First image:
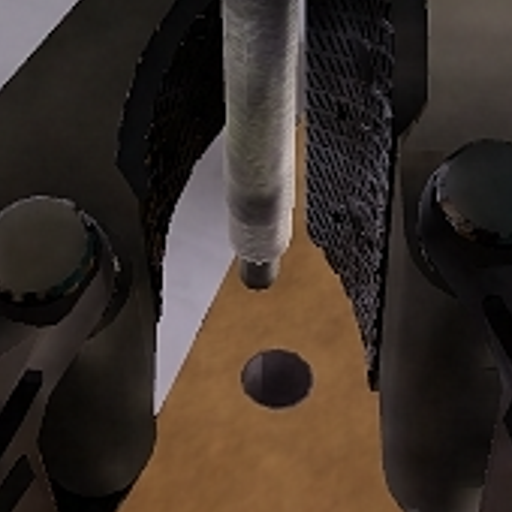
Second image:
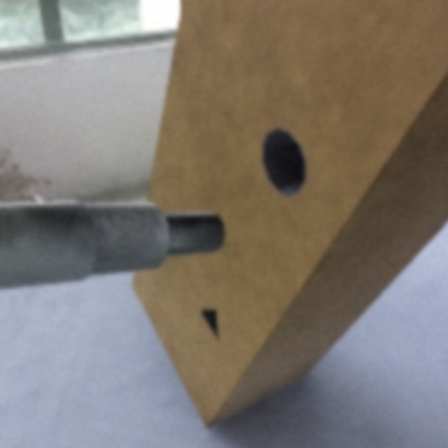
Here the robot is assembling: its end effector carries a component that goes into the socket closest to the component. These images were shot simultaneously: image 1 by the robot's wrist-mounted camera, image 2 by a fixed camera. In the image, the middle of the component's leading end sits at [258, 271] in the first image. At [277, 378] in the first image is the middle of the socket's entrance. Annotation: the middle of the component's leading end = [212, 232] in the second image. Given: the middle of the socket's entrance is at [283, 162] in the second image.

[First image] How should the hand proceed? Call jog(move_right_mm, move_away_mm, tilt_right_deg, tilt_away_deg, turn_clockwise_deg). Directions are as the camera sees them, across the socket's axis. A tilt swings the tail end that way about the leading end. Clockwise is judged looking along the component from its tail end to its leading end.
jog(3.1, -6.4, -1, 17, 0)
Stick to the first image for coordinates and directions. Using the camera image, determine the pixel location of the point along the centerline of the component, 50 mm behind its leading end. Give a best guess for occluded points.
[263, 61]
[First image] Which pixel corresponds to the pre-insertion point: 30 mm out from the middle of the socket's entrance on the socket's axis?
[280, 222]
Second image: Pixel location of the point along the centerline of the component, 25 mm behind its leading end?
[44, 242]
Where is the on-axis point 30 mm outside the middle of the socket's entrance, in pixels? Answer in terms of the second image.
[103, 215]
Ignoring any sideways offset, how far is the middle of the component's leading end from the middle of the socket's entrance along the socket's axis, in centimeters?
1.5 cm
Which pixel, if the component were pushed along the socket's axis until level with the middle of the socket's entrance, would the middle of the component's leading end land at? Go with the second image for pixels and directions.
[290, 205]
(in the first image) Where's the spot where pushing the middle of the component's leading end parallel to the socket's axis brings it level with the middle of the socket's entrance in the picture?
[257, 344]
